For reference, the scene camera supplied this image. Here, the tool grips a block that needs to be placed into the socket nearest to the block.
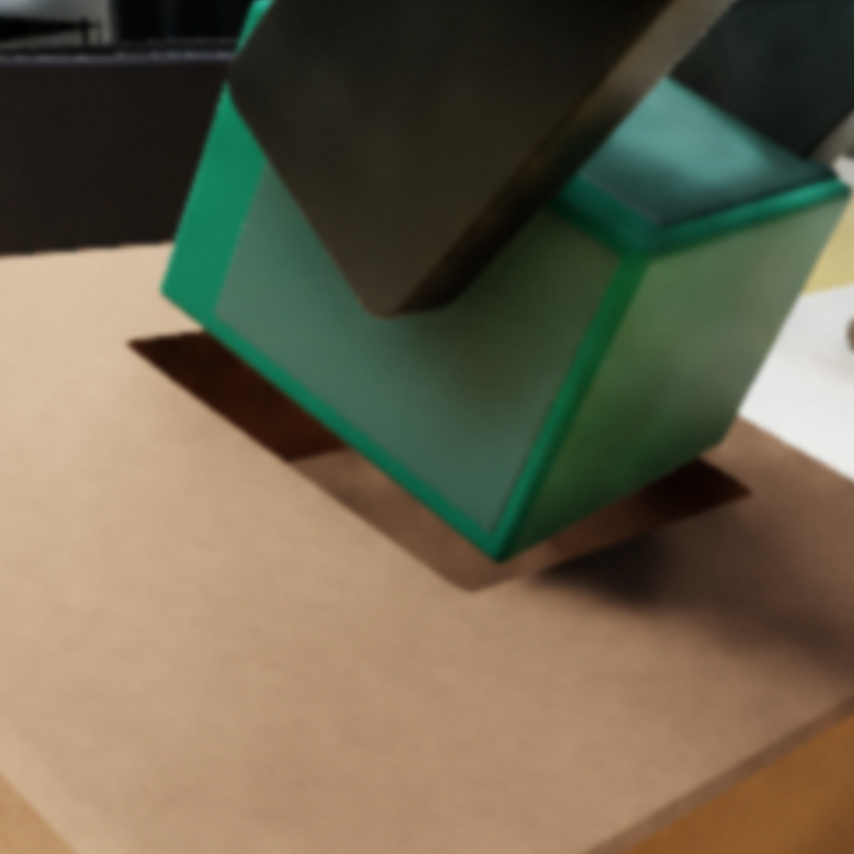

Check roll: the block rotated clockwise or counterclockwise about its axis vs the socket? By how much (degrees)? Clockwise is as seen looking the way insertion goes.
Counterclockwise, 7 degrees
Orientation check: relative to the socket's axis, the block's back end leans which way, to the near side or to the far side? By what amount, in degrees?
Near side, 6 degrees
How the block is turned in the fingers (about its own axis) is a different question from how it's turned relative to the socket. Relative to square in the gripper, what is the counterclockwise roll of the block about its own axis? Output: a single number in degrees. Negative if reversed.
5
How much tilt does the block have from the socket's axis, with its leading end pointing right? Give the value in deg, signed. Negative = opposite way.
-6
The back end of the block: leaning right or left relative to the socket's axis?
Right
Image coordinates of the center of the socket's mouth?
(446,418)
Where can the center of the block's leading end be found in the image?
(450,374)
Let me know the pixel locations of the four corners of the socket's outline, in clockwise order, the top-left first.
(119,341), (432,298), (759,492), (465,595)
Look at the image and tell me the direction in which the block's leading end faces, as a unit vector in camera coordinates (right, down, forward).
[-0.35, 0.84, 0.42]
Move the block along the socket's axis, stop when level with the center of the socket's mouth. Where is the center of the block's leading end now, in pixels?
(437,417)
